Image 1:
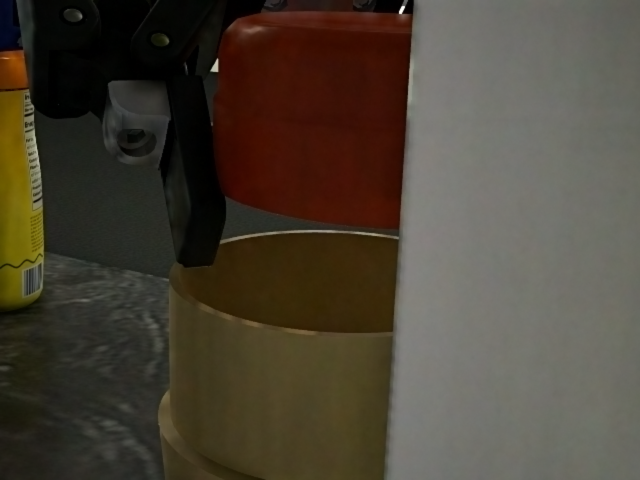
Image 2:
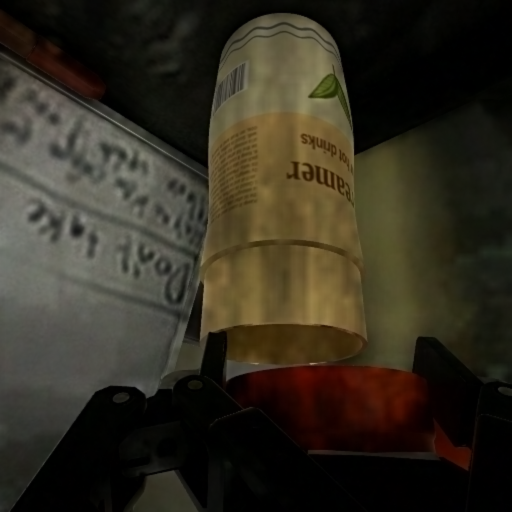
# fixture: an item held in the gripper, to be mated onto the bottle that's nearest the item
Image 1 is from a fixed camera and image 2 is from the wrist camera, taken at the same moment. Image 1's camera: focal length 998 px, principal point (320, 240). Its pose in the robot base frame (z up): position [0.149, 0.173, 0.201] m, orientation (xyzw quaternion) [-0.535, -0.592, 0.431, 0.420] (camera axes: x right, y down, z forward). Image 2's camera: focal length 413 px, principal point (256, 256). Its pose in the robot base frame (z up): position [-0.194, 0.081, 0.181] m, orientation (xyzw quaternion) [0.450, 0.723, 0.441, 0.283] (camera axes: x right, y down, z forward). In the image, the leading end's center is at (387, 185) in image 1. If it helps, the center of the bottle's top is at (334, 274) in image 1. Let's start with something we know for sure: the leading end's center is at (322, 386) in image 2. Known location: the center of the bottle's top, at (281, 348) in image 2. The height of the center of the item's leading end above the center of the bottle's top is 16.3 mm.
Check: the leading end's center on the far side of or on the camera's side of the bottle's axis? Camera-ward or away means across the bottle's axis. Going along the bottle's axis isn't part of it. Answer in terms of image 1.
far side
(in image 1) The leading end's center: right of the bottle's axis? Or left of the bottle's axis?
right
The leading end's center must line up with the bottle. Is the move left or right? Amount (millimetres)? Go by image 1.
left, 10.0 mm
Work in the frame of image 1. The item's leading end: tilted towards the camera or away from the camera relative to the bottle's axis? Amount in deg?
0°
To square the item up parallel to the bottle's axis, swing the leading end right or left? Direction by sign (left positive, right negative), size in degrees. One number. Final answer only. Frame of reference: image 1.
0
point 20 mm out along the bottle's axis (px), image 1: (338, 179)
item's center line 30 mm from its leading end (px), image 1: (395, 43)
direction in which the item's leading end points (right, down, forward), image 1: [-0.04, 0.96, 0.27]
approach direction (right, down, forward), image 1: [-0.04, 0.96, 0.27]
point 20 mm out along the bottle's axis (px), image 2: (282, 398)
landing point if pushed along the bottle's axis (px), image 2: (319, 343)
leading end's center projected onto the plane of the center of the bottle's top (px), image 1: (383, 258)
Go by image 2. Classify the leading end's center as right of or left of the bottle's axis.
right
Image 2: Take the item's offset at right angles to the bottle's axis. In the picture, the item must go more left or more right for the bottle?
More left
